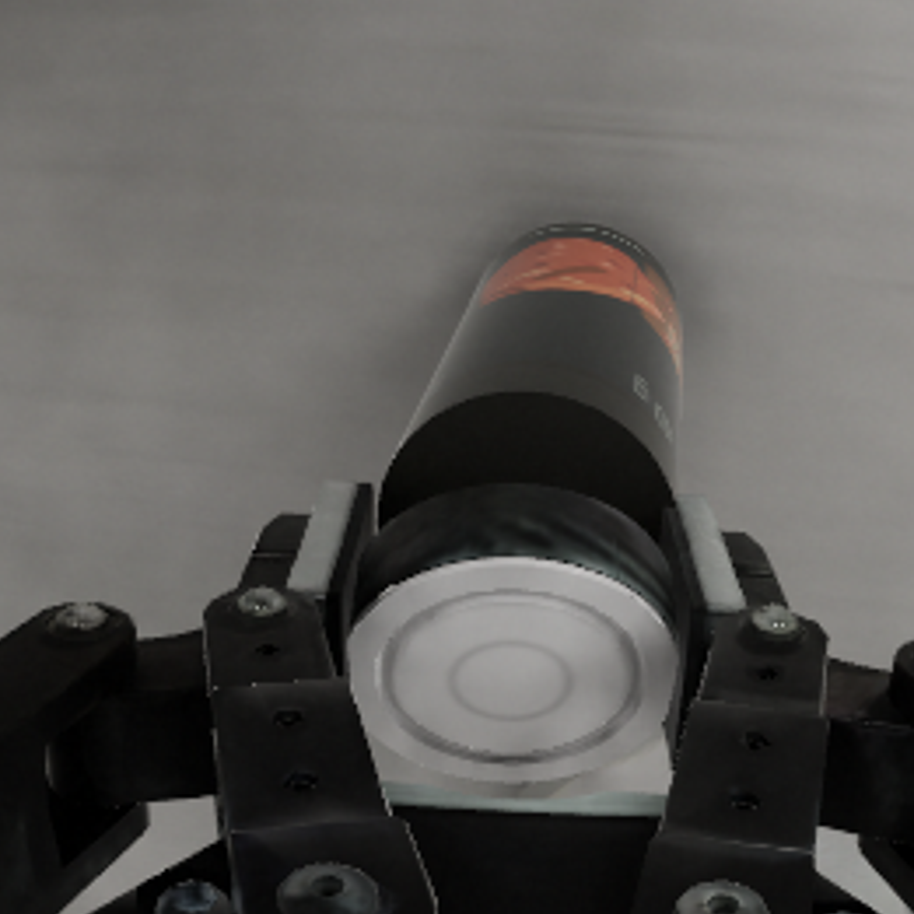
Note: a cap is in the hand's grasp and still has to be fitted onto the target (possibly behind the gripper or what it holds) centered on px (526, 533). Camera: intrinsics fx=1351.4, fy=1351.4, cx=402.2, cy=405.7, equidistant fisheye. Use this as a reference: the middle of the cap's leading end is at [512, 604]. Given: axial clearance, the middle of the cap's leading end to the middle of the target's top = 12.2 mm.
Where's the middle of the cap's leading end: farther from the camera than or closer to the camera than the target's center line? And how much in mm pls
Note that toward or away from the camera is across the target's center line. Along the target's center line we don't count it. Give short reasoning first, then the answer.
Leading end at [512, 604], target at [526, 533]
Gap along the axis ≈ 12.2 mm
Pushed straight on, it lands at [523, 557]
Its miss has a component of 24.0 px farther from the camera
Scale that way ≈ 6.68 px/mm
Offset = 24.0 / 6.68 = 3.6 mm
Answer: 3.6 mm farther

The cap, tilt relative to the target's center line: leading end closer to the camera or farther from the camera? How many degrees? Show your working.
Leading end at [512, 604]
10 mm back along its center line: [511, 664]
If it were straight, that would be at [501, 646]
The difference has a component of 17.8 px farther from the camera
At about 7.05 px/mm, that's 17.8 / 7.05 = 2.5 mm
Its back end leans asin(2.5 / 10) = 14° that way, so its leading end points closer to the camera
Answer: 14° closer
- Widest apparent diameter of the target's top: 307 px
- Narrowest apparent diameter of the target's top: 270 px
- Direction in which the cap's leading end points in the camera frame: [0.07, -0.62, 0.78]
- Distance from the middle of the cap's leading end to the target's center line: 3.6 mm
